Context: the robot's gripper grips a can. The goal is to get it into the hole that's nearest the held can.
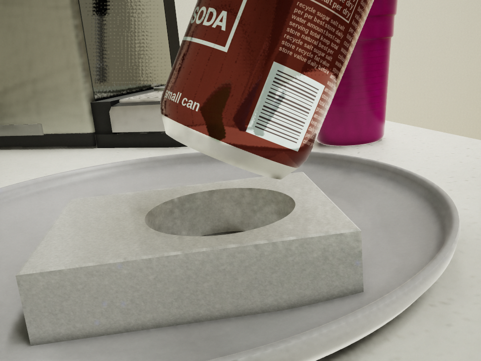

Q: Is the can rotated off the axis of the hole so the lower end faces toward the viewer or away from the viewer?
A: Toward
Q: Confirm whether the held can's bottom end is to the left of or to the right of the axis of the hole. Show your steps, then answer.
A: Lower end at (224, 156), hole at (220, 208)
Gap along the axis ≈ 21.8 mm
Pushed straight in, it lands at (230, 213)
Its miss has a component of 9.3 px to the right
Scale that way ≈ 2.67 px/mm
Offset = 9.3 / 2.67 = 3.5 mm
So: Right
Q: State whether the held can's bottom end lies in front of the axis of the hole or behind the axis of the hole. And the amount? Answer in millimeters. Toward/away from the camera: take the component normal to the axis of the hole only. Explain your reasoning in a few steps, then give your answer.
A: Lower end at (224, 156), hole at (220, 208)
Gap along the axis ≈ 21.8 mm
Pushed straight in, it lands at (230, 213)
Its miss has a component of 5.9 px toward the viewer
Scale that way ≈ 0.81 px/mm
Offset = 5.9 / 0.81 = 7.3 mm
So: In front, 7.3 mm
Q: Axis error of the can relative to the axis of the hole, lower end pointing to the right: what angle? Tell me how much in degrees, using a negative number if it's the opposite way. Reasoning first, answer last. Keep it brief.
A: Lower end at (224, 156)
50 mm back along its center line: (277, 22)
If it were straight, that would be at (208, 9)
The difference has a component of 67.8 px to the right
At about 2.93 px/mm, that's 67.8 / 2.93 = 23.1 mm
Its upper end leans asin(23.1 / 50) = 28° that way, so its lower end points to the left
So: -28
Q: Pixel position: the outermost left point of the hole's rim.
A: (145, 217)
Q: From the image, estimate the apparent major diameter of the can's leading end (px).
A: 129 px
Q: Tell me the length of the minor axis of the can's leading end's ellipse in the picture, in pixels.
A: 11 px
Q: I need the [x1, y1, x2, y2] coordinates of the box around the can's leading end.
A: [163, 132, 283, 181]
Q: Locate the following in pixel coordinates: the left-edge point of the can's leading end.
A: (163, 132)
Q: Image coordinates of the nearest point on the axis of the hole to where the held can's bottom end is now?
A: (214, 153)
